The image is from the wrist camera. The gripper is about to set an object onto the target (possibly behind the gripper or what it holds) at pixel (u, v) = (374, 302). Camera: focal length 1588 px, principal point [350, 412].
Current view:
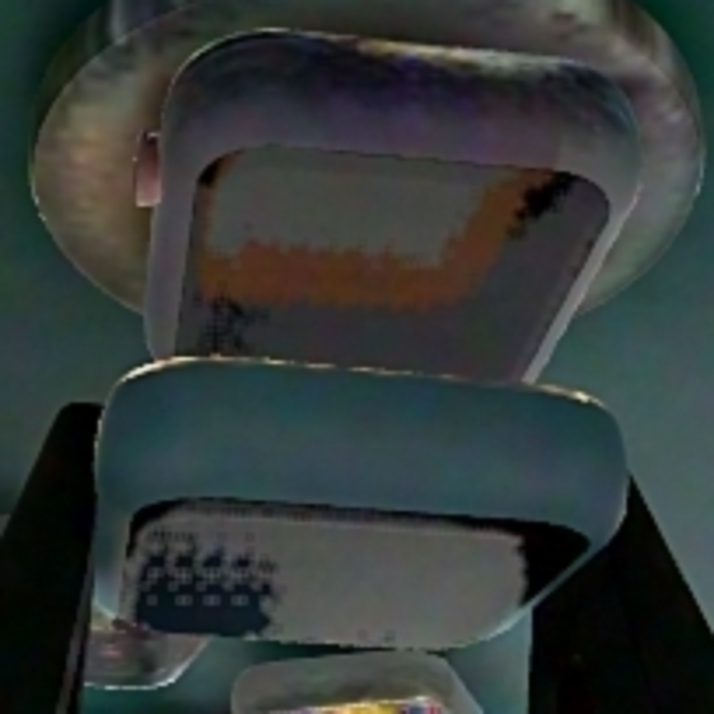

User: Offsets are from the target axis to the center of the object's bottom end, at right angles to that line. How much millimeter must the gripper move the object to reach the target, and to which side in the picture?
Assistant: 3 mm to the right

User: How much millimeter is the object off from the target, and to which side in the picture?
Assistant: 3 mm to the left

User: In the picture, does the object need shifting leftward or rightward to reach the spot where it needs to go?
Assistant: It needs shifting rightward.

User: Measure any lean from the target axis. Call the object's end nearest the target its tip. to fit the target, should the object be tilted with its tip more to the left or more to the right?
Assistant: left

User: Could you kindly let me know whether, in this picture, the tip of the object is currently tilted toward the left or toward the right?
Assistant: The tip is tilted toward the right.

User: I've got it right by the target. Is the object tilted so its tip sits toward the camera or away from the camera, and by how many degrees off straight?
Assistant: Tip toward the camera, 6°

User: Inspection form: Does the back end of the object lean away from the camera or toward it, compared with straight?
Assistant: The back end leans 6° away from the camera.
